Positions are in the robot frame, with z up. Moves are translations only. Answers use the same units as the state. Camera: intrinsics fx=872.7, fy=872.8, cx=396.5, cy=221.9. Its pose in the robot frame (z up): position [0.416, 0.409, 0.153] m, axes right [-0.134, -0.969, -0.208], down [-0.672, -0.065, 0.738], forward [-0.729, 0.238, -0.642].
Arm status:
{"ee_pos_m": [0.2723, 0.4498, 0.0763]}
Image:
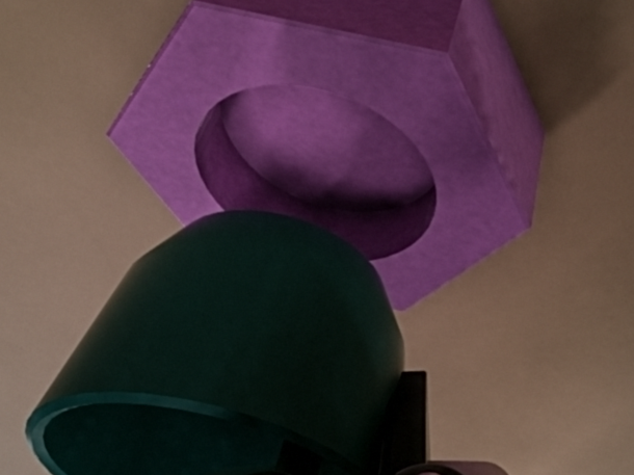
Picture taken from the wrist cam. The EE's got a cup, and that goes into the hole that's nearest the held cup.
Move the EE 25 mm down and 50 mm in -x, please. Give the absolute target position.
[0.2223, 0.4498, 0.0513]
